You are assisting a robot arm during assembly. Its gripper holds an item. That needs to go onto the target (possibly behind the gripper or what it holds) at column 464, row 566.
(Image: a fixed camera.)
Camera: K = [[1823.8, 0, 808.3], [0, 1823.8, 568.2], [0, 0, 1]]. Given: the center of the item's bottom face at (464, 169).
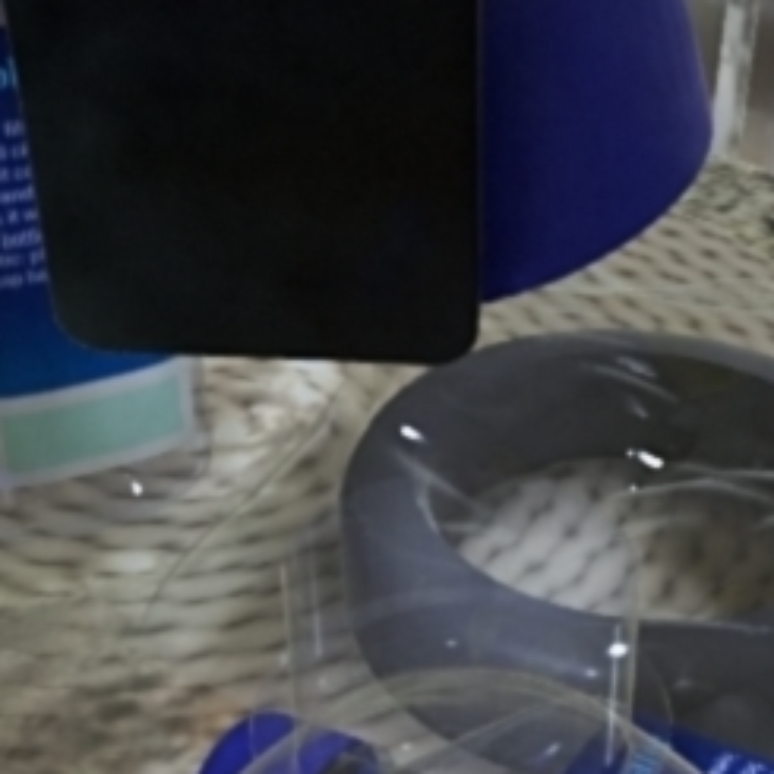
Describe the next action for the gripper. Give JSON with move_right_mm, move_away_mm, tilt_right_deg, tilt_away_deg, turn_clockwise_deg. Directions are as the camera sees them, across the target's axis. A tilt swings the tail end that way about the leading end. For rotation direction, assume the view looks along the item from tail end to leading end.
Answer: {"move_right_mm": -0.1, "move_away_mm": 1.5, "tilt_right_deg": 15, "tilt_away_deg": 6, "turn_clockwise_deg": 0}
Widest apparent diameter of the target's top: 358 px
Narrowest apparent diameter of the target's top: 209 px
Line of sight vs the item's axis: 61°
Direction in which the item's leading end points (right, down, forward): [0.14, 0.71, 0.69]
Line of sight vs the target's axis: 54°
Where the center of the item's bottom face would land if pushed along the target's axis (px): (465, 579)
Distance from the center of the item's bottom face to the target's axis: 1.5 mm
